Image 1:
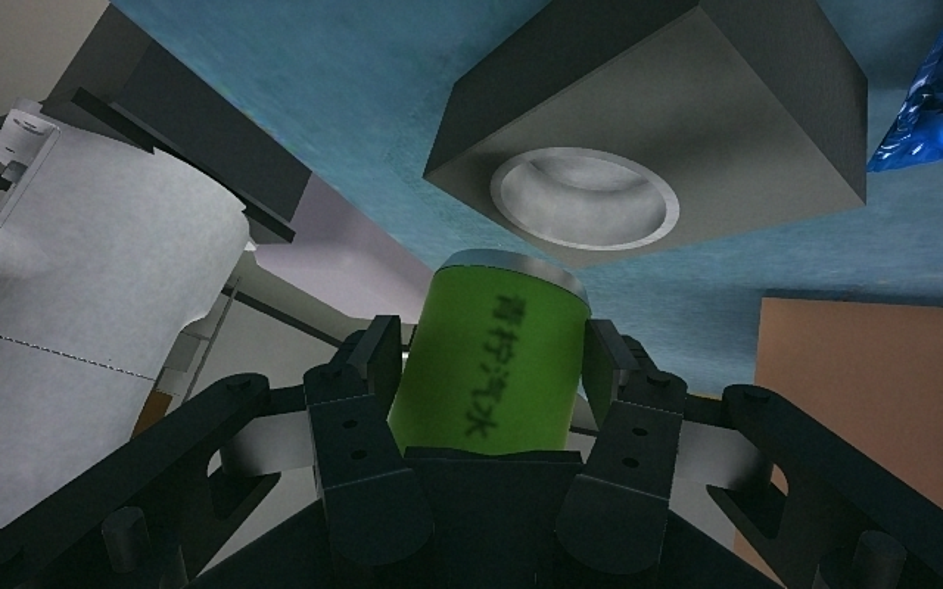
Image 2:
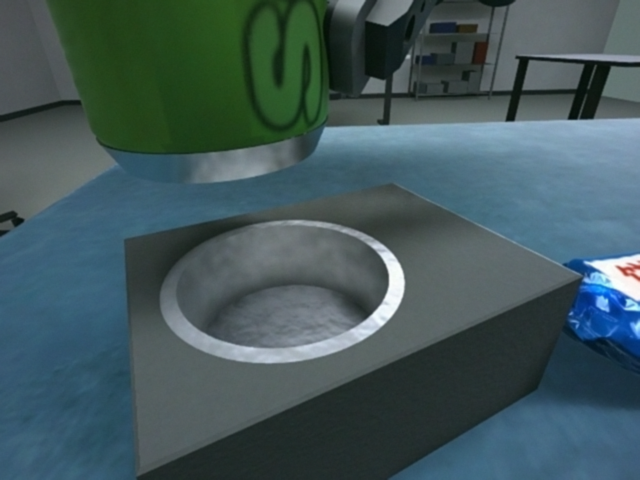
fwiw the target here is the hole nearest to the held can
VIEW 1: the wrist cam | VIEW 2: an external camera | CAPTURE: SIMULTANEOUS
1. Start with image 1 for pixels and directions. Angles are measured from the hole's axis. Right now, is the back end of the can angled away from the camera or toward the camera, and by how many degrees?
Away from the camera, 2 degrees
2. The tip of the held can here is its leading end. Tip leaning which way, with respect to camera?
Toward the camera.
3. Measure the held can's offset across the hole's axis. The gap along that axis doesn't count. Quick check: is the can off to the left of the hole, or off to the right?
It's off to the left.
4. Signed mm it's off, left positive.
15.9 mm
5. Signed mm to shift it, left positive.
-15.9 mm
